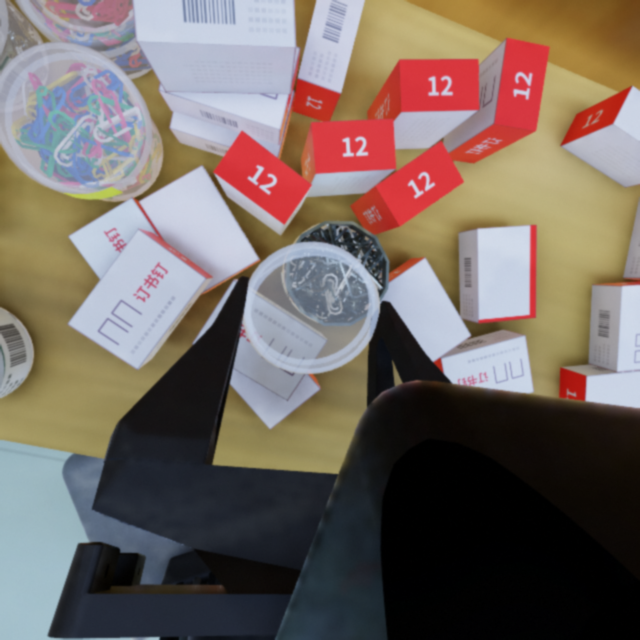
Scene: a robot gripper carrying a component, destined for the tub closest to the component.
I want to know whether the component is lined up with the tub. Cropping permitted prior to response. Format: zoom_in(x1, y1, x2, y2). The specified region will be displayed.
zoom_in(210, 160, 470, 420)
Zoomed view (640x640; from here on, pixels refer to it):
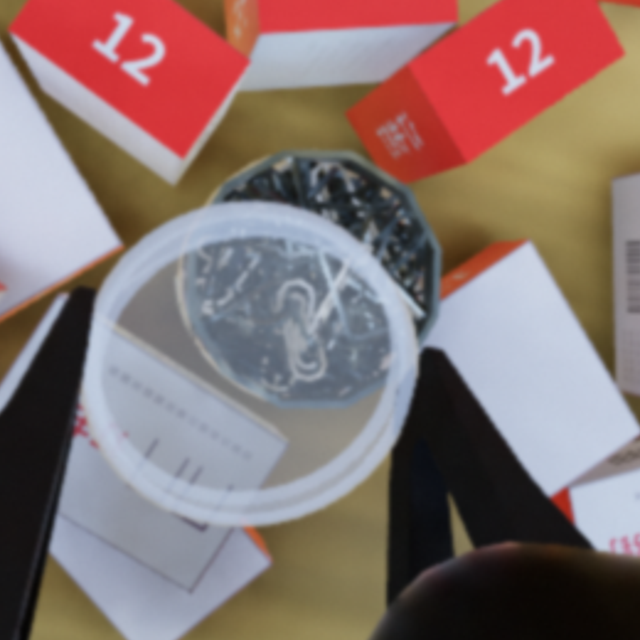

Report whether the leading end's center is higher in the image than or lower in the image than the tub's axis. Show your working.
Leading end at (247, 363), tub at (316, 281)
Gap along the axis ≈ 15.6 mm
Pushed straight on, it lands at (238, 355)
Its miss has a component of 73.5 px down in the image
Scale that way ≈ 5.36 px/mm
Offset = 73.5 / 5.36 = 13.7 mm
So: lower

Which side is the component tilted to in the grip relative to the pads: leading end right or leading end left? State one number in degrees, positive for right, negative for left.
0

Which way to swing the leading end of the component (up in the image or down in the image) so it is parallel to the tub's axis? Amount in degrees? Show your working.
Leading end at (247, 363)
10 mm back along its center line: (254, 386)
If it were straight, that would be at (254, 369)
The difference has a component of 17.2 px down in the image
At about 6.2 px/mm, that's 17.2 / 6.2 = 2.8 mm
Its rear end leans asin(2.8 / 10) = 16° that way, so its leading end points up in the image
So: 16° down

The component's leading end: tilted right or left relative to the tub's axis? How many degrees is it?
0°
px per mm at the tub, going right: 5.3
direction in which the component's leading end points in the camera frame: [-0.13, -0.40, 0.91]
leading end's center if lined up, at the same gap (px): (333, 282)
